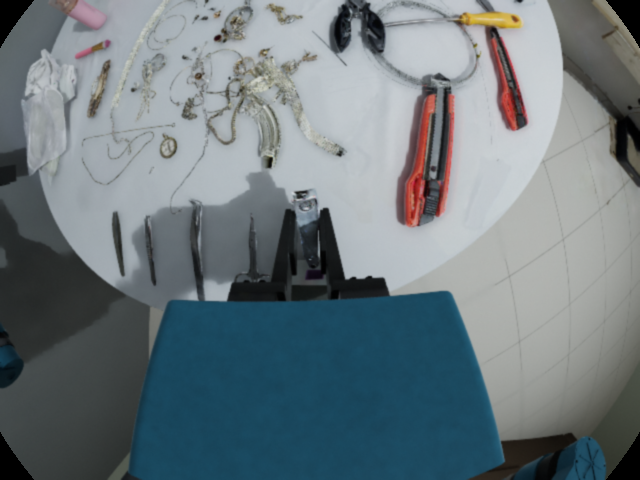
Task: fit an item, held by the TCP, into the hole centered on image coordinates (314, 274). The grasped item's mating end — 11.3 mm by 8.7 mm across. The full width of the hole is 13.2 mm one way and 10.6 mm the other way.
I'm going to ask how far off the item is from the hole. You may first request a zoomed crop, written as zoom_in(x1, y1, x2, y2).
zoom_in(280, 210, 380, 310)
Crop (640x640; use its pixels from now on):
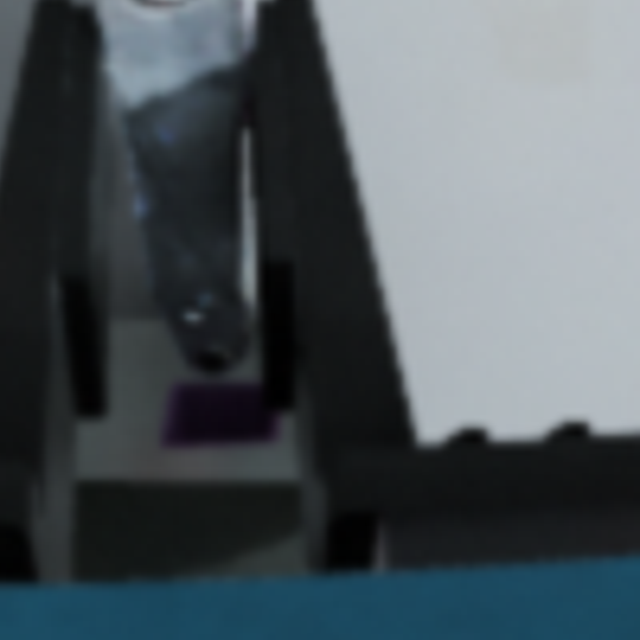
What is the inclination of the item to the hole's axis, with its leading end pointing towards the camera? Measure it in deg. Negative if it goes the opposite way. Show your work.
Leading end at (213, 358)
50 mm back along its center line: (183, 79)
If it were straight, that would be at (179, 37)
The difference has a component of 37.5 px nearer to the camera
At about 4.72 px/mm, that's 37.5 / 4.72 = 7.9 mm
Its back end leans asin(7.9 / 50) = 9° that way, so its leading end points further from the camera
Answer: -9
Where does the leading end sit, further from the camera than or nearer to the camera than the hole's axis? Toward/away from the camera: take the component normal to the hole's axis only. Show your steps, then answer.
Leading end at (213, 358), hole at (222, 414)
Gap along the axis ≈ 1.0 mm
Pushed straight in, it lands at (214, 364)
Its miss has a component of 50.6 px further from the camera
Scale that way ≈ 5.27 px/mm
Offset = 50.6 / 5.27 = 9.6 mm
Answer: further
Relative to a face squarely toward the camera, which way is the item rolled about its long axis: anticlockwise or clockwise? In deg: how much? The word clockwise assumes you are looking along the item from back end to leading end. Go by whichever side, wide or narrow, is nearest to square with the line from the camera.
clockwise, 3 degrees
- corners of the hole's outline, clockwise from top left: (175, 385), (275, 385), (271, 443), (167, 443)
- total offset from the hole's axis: 9.6 mm
